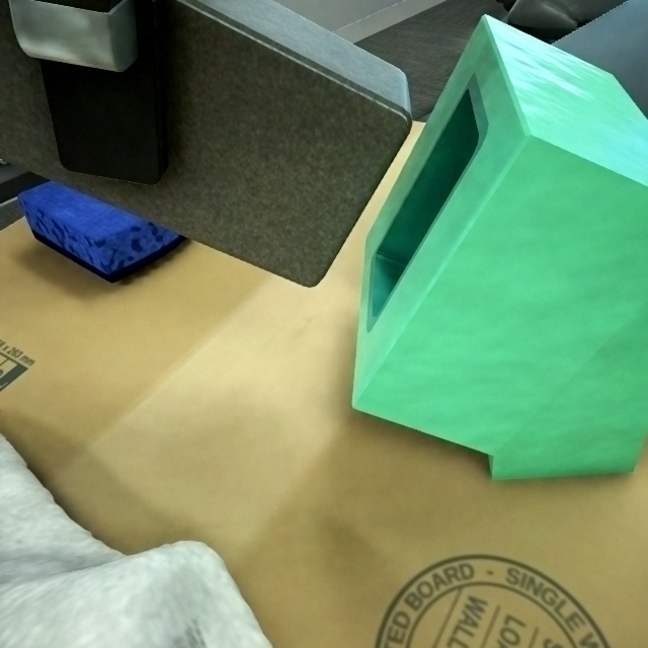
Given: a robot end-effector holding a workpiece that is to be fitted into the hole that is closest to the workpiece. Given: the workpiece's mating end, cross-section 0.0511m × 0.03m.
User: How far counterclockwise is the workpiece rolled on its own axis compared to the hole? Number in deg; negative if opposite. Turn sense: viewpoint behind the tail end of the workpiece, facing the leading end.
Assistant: +1

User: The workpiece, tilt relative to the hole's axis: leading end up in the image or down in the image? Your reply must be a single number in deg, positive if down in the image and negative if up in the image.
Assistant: +3

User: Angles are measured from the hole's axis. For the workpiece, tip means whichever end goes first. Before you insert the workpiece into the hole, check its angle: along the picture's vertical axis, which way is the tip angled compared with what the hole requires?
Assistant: Down

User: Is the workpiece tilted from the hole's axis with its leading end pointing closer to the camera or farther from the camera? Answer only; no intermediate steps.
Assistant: farther

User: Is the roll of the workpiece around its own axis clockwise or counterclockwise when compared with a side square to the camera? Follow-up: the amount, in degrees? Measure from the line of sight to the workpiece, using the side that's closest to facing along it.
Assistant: clockwise, 25 deg

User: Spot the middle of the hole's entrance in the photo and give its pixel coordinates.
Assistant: (417, 209)

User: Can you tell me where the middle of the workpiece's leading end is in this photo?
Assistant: (363, 188)

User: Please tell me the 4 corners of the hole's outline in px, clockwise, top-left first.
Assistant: (467, 85), (480, 143), (371, 325), (375, 253)

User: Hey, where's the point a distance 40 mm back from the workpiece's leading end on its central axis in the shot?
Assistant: (210, 117)

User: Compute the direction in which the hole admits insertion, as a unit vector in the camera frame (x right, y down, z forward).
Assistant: [0.93, 0.33, 0.17]

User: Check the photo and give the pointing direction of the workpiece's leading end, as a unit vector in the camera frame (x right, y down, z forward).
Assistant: [0.90, 0.36, 0.23]

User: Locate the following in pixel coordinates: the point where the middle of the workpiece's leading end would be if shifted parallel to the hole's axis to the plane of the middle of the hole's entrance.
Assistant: (417, 210)
